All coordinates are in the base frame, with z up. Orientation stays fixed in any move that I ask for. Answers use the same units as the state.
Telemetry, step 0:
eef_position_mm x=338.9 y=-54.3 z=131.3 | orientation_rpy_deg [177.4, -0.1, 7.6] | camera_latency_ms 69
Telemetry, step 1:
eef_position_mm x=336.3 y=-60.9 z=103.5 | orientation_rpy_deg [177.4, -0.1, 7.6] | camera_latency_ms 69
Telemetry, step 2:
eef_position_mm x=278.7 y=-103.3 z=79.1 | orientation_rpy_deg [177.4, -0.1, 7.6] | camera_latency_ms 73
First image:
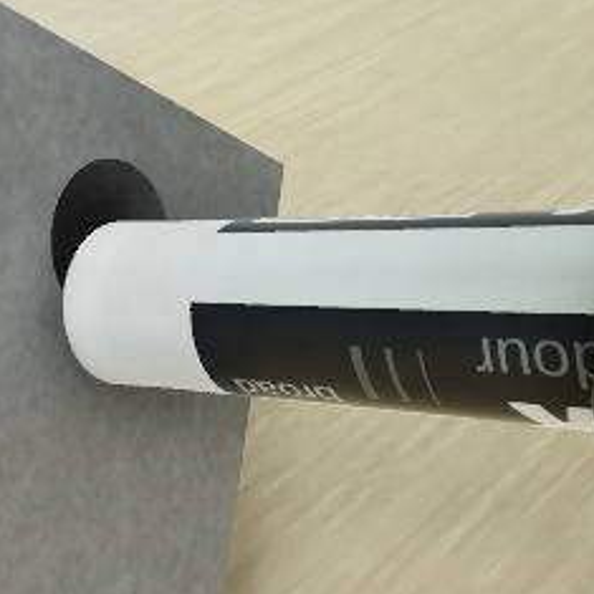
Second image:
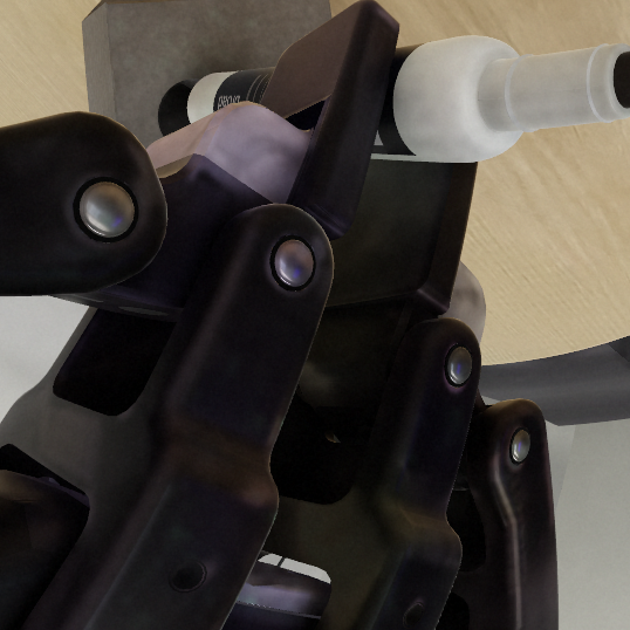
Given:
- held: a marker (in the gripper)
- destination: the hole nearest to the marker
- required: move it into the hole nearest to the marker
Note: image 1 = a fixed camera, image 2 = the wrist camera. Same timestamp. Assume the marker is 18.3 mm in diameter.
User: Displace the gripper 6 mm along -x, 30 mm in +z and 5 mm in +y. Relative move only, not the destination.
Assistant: x=-6.0 y=5.0 z=30.0
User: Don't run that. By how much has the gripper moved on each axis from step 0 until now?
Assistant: x=-60.2 y=-49.0 z=-52.2
